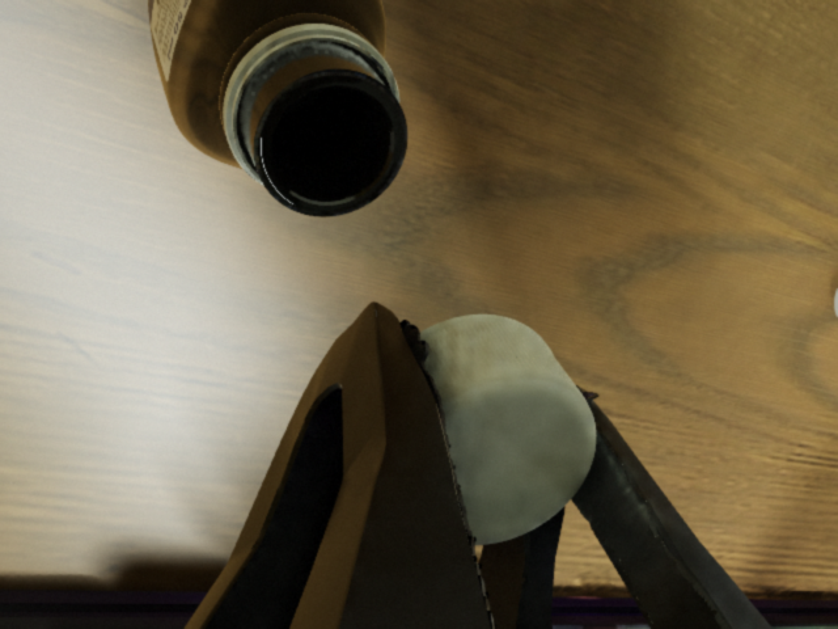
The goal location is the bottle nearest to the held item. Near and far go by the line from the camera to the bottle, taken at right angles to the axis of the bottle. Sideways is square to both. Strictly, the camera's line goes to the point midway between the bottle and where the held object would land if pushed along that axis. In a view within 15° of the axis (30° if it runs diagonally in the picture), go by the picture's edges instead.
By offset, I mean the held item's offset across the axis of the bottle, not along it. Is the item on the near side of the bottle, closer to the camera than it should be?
No
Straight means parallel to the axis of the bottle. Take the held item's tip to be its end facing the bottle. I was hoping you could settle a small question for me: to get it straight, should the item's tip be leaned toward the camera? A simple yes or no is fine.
Yes
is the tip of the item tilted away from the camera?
yes
